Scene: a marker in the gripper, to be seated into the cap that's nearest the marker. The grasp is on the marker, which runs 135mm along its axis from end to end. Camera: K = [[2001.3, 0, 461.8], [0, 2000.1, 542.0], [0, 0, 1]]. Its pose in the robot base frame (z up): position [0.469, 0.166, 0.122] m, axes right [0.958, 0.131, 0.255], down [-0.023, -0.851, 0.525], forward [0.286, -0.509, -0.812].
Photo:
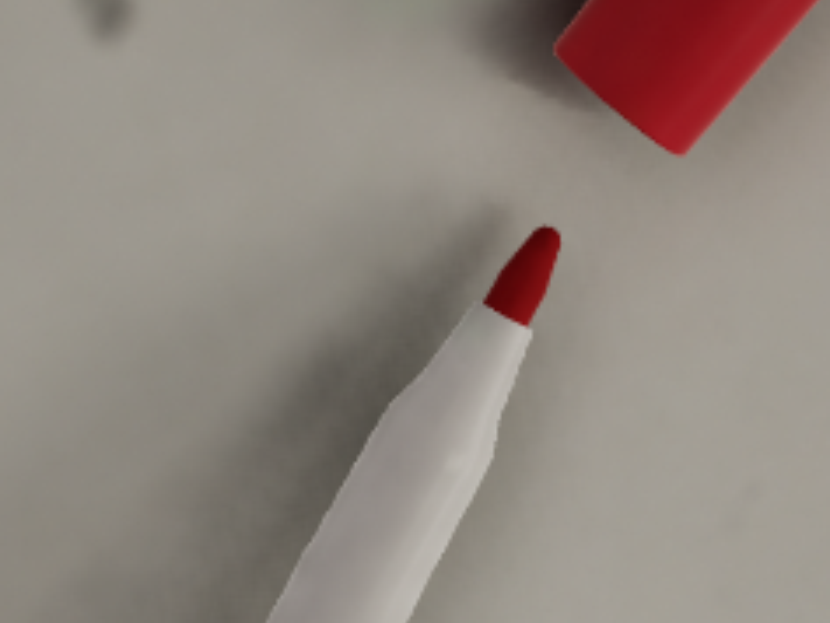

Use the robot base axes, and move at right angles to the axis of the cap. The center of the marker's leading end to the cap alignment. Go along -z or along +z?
+z

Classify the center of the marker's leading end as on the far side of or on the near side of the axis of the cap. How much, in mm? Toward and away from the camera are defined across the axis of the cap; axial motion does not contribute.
Can't tell exactly from this view: probably between 6.0 mm to the near side and 6.0 mm to the far side. I'd look again from closer, or from another side.

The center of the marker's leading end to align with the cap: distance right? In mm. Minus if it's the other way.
-1.9

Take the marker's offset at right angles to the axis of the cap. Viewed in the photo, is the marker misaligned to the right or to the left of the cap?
Right

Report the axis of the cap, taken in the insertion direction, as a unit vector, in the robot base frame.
[0.53, 0.85, 0.01]

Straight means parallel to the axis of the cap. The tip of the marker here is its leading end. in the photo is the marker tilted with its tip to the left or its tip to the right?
left

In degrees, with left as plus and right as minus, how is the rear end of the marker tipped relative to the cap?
-10.6°

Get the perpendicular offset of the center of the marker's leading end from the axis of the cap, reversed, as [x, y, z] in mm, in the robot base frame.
[-2.6, 1.6, 1.8]

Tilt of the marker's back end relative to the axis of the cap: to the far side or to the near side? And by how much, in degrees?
8.0 degrees to the near side
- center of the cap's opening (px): (616, 104)
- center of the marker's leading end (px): (553, 227)
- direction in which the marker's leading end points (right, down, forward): [0.48, -0.86, -0.16]
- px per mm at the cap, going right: 15.8
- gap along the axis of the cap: 9.0 mm
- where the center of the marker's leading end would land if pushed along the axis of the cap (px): (641, 120)
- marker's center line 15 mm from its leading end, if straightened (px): (414, 396)
